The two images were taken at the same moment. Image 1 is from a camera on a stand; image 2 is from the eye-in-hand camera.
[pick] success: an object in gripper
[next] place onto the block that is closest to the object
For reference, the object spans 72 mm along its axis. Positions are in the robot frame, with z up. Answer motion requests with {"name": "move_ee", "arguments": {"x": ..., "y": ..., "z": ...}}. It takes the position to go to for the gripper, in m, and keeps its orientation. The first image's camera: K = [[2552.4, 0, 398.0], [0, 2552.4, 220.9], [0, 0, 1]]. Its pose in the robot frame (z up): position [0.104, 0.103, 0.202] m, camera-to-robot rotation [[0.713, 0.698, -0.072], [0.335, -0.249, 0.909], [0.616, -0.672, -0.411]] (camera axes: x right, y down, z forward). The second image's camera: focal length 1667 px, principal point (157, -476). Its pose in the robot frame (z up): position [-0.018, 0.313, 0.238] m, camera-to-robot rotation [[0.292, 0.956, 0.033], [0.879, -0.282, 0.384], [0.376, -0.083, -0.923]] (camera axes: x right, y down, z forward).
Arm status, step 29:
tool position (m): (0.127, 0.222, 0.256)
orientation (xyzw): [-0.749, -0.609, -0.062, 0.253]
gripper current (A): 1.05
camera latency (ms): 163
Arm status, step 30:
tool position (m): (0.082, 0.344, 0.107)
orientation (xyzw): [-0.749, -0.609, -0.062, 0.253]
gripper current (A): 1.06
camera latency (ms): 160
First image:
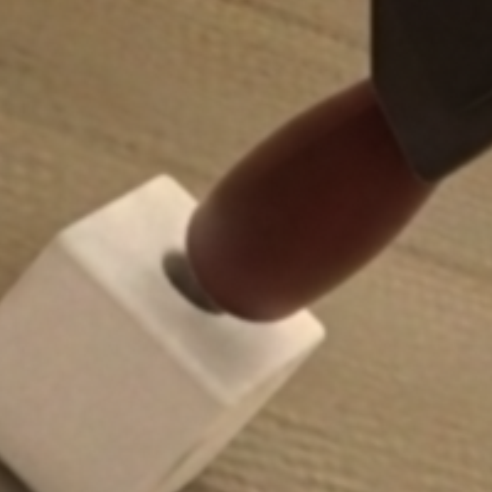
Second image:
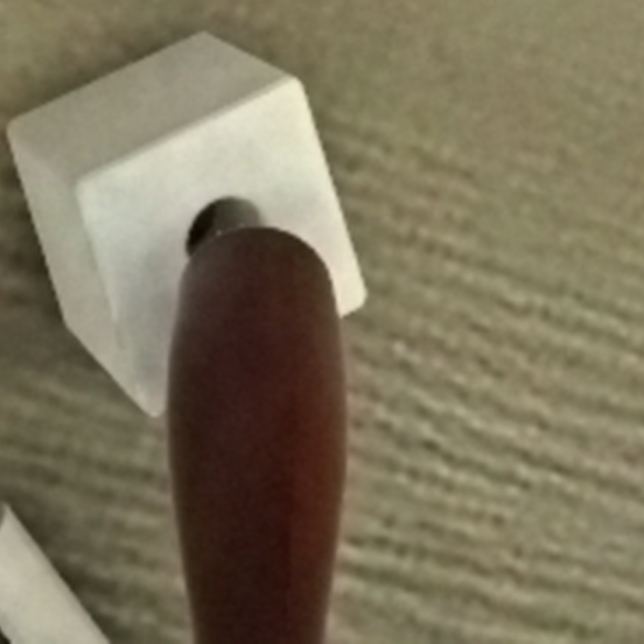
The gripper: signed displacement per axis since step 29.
(-0.045, 0.122, -0.149)
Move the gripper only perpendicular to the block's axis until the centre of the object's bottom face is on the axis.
{"name": "move_ee", "arguments": {"x": 0.080, "y": 0.345, "z": 0.107}}
